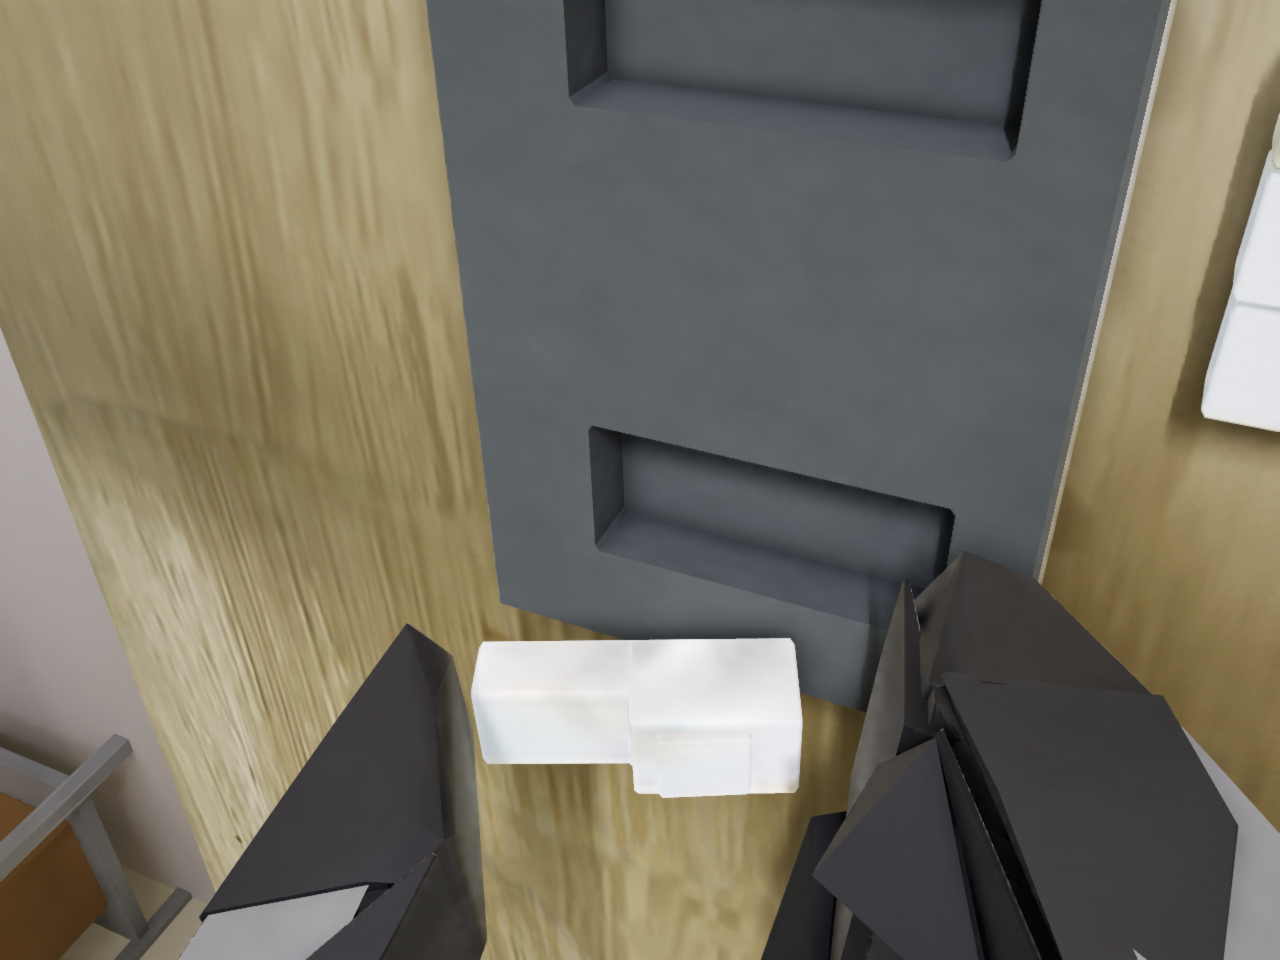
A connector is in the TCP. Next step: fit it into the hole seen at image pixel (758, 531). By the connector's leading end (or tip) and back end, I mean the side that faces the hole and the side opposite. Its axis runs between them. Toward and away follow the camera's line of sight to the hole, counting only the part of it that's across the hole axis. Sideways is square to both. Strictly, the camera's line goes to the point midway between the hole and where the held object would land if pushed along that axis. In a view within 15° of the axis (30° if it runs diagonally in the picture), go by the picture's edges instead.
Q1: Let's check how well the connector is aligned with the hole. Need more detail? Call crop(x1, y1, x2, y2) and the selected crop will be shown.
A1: crop(340, 180, 1120, 960)
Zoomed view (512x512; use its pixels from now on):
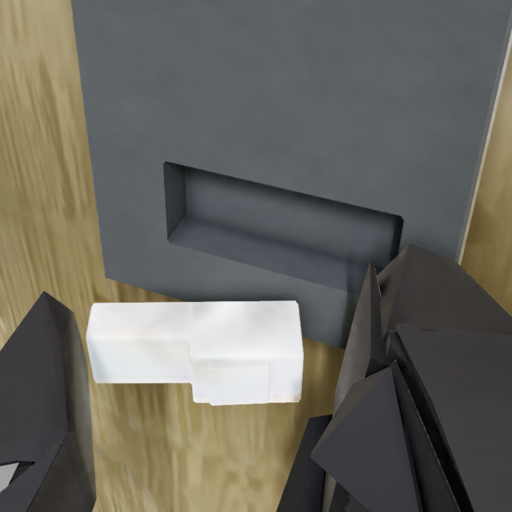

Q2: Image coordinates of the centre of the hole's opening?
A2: [274, 231]

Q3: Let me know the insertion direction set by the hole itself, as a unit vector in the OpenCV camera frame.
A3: [0.41, -0.54, 0.73]

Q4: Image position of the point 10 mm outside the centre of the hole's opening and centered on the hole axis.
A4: [244, 281]

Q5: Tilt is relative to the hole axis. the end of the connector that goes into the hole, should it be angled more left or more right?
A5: right

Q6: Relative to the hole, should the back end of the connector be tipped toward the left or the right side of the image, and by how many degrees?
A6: Toward the left side, 21.8 degrees

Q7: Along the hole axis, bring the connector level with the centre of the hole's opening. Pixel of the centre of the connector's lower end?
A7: [219, 286]

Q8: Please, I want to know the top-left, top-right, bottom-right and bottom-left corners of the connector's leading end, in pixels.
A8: [91, 300], [298, 298], [295, 346], [100, 348]

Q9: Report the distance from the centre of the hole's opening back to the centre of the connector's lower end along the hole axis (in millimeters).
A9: 8 mm

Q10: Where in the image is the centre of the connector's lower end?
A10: [195, 324]

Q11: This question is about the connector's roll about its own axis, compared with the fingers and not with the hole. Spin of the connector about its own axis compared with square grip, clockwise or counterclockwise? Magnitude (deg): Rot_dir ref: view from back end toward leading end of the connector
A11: Counterclockwise, 1.1 deg

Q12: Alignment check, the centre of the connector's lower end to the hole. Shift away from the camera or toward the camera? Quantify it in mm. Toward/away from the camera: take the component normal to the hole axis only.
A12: Toward, 14 mm

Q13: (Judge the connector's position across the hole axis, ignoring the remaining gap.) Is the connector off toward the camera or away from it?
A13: away

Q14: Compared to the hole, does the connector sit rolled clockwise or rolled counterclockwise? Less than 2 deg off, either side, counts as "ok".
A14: ok

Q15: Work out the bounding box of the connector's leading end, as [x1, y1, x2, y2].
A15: [91, 298, 298, 348]
